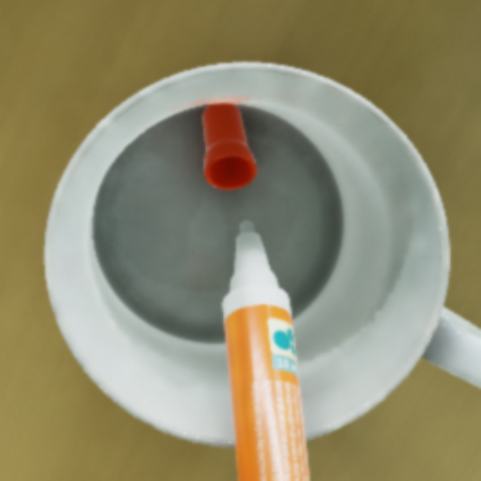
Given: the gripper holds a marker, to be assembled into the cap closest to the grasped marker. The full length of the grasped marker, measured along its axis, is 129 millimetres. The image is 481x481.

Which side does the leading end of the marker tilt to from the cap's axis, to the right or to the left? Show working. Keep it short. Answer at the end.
Leading end at (246, 222)
50 mm back along its center line: (265, 393)
If it were straight, that would be at (269, 382)
The difference has a component of 5.7 px to the left
At about 4.3 px/mm, that's 5.7 / 4.3 = 1.3 mm
Its back end leans asin(1.3 / 50) = 1° that way, so its leading end points to the right
Answer: right
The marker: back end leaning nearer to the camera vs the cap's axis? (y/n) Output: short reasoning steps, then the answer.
If it were straight, the marker would be seen about 48° from end-on
It's seen about 54° from end-on
Its back end leans 54 - 48 = 6° further from the camera, so its leading end points nearer to the camera
Answer: no
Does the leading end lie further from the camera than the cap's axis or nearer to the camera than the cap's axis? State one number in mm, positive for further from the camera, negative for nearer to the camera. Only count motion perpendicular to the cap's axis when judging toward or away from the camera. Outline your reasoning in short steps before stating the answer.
Leading end at (246, 222), cap at (230, 171)
Gap along the axis ≈ 29.6 mm
Pushed straight in, it lands at (234, 150)
Its miss has a component of 21.1 px nearer to the camera
Scale that way ≈ 2.43 px/mm
Offset = 21.1 / 2.43 = 8.7 mm
Answer: -8.7
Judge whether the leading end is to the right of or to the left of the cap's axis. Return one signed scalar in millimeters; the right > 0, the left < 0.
2.1
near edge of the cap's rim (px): (228, 156)
